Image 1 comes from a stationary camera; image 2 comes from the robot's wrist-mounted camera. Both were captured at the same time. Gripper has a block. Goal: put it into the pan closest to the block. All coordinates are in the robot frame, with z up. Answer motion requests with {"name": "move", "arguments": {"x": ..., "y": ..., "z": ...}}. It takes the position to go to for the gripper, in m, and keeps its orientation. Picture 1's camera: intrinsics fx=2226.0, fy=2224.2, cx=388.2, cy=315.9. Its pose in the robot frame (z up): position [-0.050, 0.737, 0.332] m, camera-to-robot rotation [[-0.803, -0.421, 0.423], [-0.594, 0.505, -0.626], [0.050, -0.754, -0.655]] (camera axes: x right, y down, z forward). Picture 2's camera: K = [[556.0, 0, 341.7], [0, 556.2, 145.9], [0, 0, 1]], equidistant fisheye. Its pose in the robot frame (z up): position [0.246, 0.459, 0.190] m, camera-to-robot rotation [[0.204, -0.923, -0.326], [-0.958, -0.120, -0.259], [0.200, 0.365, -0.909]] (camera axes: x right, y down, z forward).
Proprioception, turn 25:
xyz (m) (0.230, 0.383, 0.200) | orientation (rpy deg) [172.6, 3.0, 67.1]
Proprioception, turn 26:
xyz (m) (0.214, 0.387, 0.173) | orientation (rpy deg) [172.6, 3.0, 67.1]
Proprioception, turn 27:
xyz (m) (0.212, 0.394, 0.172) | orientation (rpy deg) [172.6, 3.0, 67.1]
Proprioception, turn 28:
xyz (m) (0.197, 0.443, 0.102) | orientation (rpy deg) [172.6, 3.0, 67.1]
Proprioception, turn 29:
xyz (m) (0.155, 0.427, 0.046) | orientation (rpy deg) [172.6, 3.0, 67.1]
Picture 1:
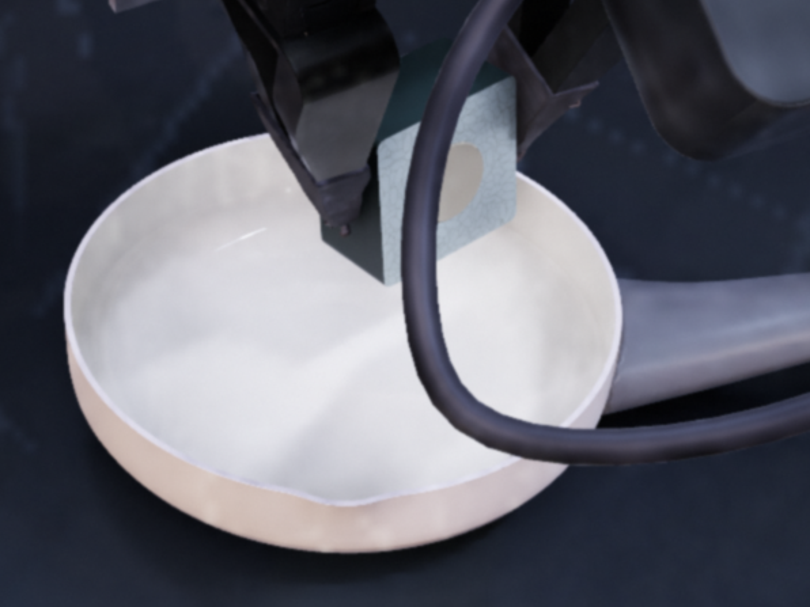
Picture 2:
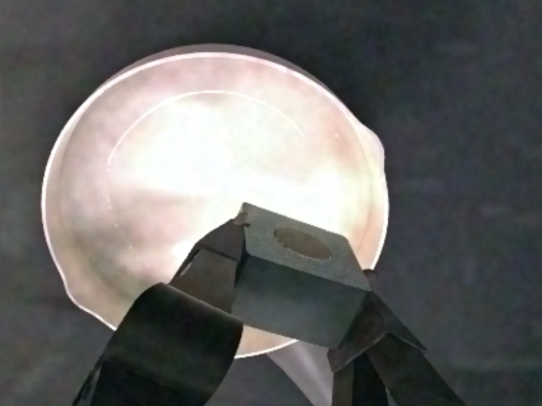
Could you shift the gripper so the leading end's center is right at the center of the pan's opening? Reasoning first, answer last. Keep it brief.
Now at (0.155, 0.427, 0.046)
Move by (0.003, 0.024, -0.004)
x: 0.155 + 0.003 = 0.158
y: 0.427 + 0.024 = 0.451
z: 0.046 - 0.004 = 0.042
=> {"name": "move", "arguments": {"x": 0.158, "y": 0.451, "z": 0.042}}
